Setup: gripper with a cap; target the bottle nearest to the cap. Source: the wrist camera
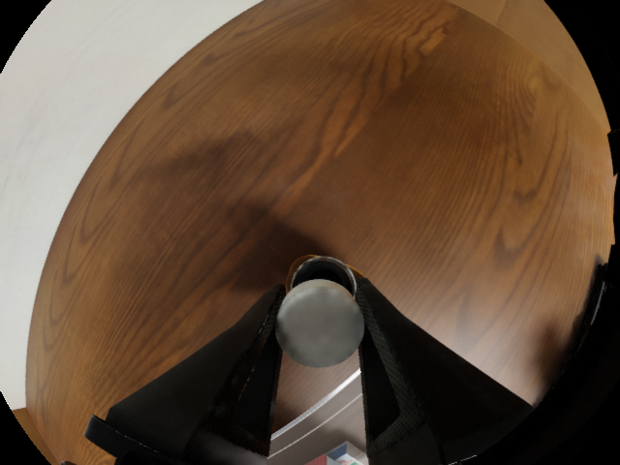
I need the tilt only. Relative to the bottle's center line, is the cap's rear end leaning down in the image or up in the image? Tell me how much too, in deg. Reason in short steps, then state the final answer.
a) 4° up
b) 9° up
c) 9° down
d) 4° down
Leading end at (318, 317)
10 mm back along its center line: (319, 326)
If it were straight, that would be at (316, 322)
The difference has a component of 4.4 px down in the image
At about 2.8 px/mm, that's 4.4 / 2.8 = 1.6 mm
Its rear end leans asin(1.6 / 10) = 9° that way, so its leading end points up in the image
Answer: c

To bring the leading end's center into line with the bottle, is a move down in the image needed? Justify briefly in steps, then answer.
Leading end at (318, 317), bottle at (321, 290)
Gap along the axis ≈ 4.7 mm
Pushed straight on, it lands at (319, 316)
Its miss has a component of 25.9 px down in the image
Scale that way ≈ 2.44 px/mm
Offset = 25.9 / 2.44 = 10.6 mm
Answer: no

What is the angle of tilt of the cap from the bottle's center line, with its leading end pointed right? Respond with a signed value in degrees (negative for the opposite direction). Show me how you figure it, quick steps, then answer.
Leading end at (318, 317)
10 mm back along its center line: (319, 326)
If it were straight, that would be at (316, 322)
The difference has a component of 2.9 px right
At about 2.92 px/mm, that's 2.9 / 2.92 = 1.0 mm
Its rear end leans asin(1.0 / 10) = 6° that way, so its leading end points left
Answer: -6

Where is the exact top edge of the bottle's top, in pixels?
(321, 259)

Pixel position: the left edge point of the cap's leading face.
(279, 318)

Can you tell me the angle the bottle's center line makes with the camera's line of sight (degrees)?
4

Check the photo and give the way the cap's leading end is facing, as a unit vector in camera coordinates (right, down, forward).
[0.01, 0.04, 1.00]

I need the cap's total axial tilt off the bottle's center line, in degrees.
11
